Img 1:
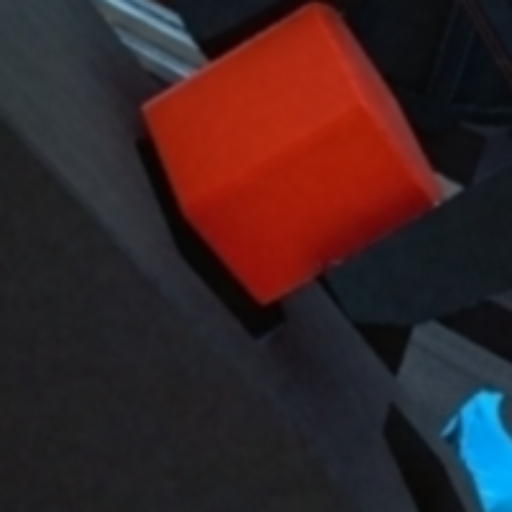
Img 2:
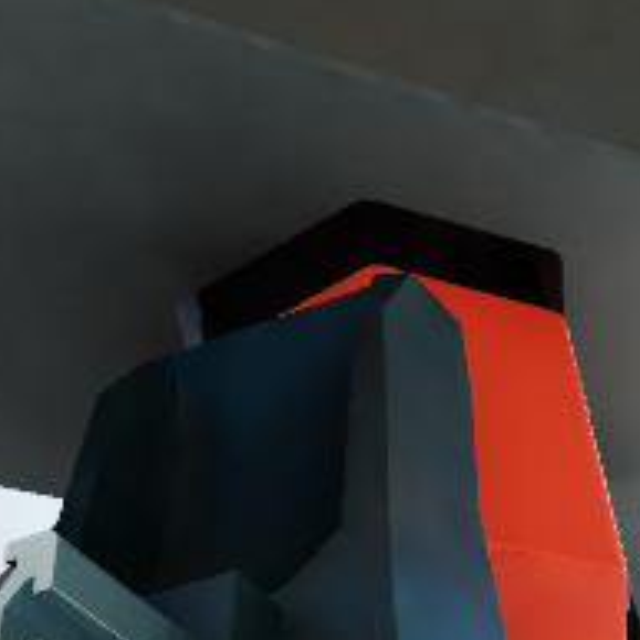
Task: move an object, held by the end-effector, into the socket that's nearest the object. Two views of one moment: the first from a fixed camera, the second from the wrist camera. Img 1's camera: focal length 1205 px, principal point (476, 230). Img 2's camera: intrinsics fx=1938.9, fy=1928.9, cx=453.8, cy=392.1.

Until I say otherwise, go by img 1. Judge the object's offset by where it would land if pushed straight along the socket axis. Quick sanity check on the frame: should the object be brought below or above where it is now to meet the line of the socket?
Below

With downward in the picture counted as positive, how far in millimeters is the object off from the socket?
-4 mm

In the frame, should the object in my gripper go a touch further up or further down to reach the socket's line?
down

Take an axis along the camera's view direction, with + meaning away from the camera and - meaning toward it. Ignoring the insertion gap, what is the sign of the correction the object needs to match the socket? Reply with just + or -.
-
